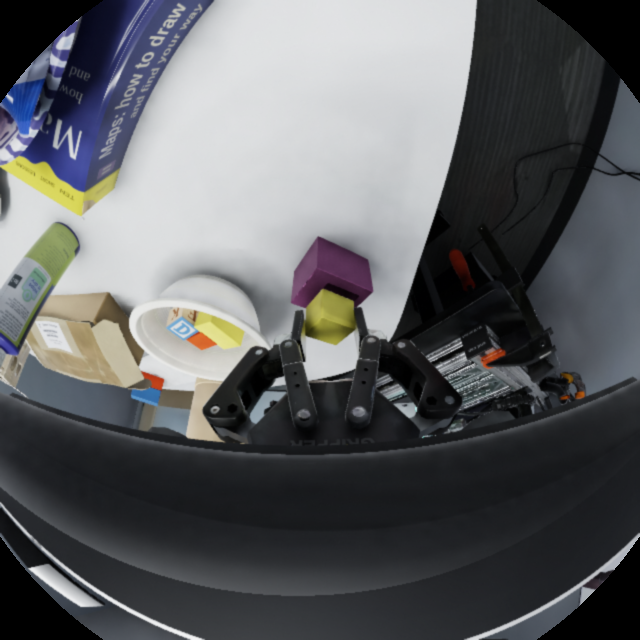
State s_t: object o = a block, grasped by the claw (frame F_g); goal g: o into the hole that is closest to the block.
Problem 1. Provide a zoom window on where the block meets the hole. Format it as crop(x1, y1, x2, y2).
crop(290, 260, 390, 360)
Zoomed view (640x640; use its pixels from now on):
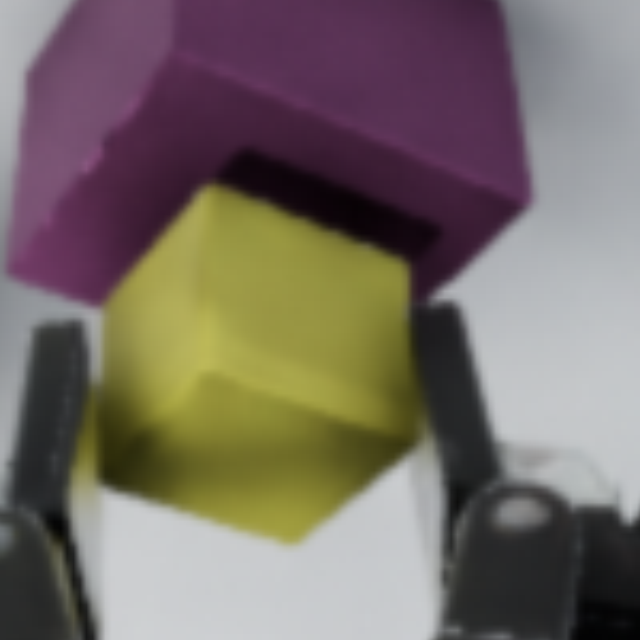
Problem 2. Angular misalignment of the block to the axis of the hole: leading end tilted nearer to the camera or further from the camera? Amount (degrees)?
0°
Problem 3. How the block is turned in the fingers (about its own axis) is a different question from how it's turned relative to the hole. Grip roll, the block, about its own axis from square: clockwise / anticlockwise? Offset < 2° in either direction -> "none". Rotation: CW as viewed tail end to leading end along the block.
Clockwise
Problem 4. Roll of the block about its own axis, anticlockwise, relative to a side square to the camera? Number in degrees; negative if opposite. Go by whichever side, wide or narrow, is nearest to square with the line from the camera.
-31
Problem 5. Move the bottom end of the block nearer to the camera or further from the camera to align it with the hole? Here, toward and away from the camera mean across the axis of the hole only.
Further
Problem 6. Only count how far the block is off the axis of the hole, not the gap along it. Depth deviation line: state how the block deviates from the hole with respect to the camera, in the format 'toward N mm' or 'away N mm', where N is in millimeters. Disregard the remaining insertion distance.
toward 4 mm
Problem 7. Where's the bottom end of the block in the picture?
(254, 280)
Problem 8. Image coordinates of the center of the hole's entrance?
(286, 254)
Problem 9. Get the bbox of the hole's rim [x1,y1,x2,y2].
[129, 145, 448, 349]
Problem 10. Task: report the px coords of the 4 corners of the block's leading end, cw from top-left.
(209, 175), (412, 258), (292, 371), (100, 301)
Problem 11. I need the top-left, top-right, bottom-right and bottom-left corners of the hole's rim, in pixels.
(241, 145), (448, 229), (325, 349), (129, 279)
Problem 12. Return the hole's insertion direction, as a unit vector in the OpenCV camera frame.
[0.01, -0.81, 0.59]
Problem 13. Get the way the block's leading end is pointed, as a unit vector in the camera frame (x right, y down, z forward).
[0.02, -0.81, 0.58]
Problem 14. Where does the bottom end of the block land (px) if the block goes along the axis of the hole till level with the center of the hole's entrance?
(253, 237)
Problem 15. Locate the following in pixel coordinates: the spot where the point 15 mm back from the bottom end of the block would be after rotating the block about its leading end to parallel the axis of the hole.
(255, 377)
